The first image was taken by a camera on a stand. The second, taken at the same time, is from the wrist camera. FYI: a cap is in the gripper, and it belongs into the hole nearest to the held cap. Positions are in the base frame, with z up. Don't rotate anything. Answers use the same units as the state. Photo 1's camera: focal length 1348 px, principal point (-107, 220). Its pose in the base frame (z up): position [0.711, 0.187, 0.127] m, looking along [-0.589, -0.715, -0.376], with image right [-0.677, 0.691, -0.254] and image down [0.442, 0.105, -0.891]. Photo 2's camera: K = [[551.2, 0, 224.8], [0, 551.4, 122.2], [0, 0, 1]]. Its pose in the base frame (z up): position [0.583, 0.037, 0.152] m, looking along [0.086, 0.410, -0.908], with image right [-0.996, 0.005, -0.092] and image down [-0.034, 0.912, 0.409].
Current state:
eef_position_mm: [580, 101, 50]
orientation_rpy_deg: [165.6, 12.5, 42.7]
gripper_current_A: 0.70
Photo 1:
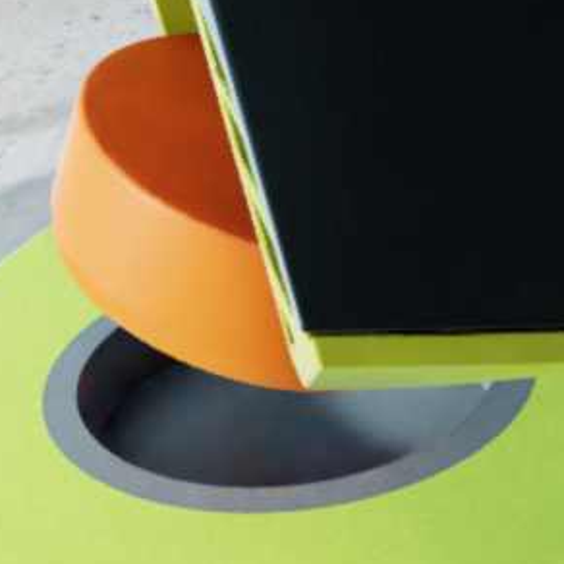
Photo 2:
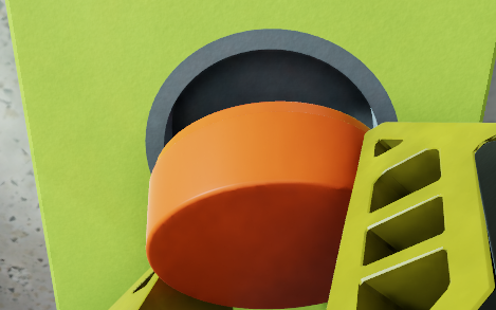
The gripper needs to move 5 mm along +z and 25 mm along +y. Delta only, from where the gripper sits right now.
[0, 25, 5]
